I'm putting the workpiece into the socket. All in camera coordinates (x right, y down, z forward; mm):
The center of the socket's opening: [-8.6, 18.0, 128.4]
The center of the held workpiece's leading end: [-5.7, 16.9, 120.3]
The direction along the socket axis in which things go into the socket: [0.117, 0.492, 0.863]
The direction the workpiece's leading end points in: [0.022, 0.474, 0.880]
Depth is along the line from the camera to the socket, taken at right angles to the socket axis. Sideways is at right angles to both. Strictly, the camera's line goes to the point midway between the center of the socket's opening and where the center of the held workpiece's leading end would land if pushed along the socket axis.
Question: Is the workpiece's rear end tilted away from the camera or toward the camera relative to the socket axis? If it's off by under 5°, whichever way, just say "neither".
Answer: neither

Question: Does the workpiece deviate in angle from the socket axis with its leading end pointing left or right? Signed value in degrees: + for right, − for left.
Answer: -4

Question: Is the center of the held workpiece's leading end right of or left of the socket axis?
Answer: Right

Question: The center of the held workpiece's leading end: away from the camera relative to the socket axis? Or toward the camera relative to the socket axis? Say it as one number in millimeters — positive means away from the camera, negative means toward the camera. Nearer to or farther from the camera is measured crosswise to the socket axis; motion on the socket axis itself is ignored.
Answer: -4
